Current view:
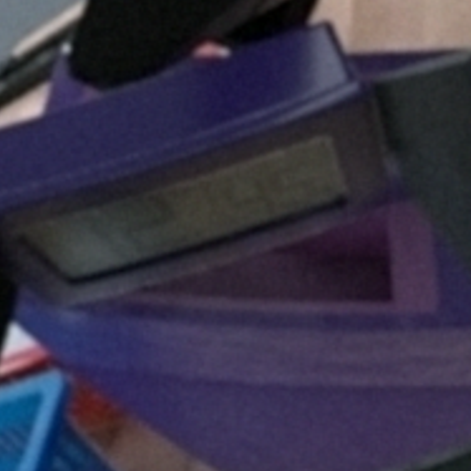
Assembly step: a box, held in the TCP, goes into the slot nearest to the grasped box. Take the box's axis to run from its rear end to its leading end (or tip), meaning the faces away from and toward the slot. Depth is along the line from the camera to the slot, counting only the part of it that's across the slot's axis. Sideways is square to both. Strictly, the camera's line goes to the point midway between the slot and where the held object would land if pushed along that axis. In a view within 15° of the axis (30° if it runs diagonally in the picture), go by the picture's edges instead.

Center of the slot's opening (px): (227, 253)
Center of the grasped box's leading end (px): (209, 225)
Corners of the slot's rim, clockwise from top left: (82, 202), (396, 212), (395, 302), (62, 283)
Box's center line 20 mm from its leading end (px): (170, 167)
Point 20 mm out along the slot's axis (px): (205, 205)
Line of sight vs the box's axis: 29°
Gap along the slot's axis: 19.1 mm
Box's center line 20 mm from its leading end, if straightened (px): (181, 164)
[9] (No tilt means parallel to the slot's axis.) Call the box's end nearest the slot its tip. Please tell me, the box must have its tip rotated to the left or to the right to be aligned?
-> To the left.
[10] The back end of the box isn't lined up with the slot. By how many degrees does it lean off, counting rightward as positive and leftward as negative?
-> -4°
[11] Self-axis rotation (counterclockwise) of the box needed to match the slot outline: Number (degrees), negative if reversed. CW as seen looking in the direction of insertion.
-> -20
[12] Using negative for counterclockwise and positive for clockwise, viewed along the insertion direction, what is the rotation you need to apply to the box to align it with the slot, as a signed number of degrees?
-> +20°
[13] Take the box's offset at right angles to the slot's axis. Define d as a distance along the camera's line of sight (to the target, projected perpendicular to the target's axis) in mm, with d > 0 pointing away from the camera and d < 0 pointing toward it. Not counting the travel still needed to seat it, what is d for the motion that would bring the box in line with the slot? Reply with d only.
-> 3.2
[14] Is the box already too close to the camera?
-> Yes
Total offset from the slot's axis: 3.3 mm
